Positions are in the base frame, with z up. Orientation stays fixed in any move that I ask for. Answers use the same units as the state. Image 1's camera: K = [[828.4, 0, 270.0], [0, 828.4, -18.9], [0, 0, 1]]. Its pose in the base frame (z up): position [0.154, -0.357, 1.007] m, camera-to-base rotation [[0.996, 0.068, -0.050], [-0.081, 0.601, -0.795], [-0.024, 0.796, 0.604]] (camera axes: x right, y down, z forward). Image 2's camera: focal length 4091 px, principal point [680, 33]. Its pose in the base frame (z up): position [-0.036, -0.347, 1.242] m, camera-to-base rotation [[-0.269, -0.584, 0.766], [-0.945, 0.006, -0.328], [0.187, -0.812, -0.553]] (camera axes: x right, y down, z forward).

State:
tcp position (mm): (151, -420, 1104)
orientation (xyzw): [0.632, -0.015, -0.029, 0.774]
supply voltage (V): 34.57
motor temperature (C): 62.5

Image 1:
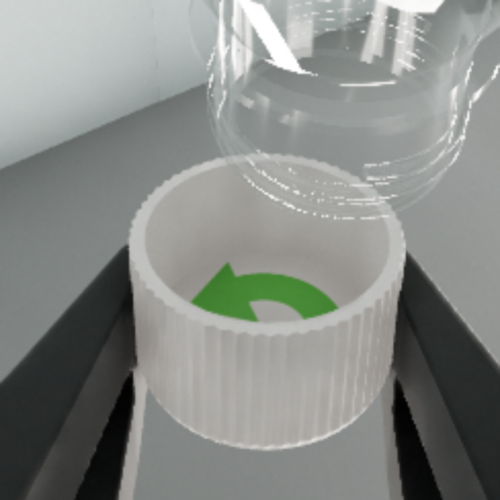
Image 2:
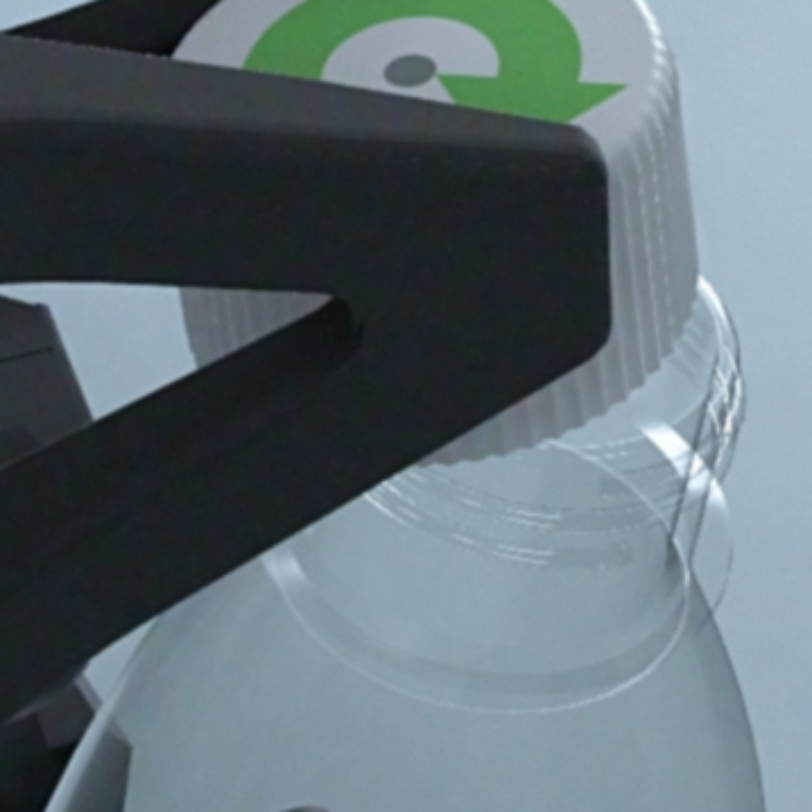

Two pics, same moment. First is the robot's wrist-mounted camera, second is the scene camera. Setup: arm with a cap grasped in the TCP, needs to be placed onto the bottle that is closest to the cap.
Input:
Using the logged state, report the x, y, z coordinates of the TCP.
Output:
(151, -420, 1104)
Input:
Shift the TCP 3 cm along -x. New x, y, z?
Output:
(121, -420, 1104)
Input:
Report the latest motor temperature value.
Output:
62.5 C
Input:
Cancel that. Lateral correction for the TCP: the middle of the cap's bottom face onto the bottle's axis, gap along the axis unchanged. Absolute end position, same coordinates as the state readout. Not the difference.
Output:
(158, -429, 1104)
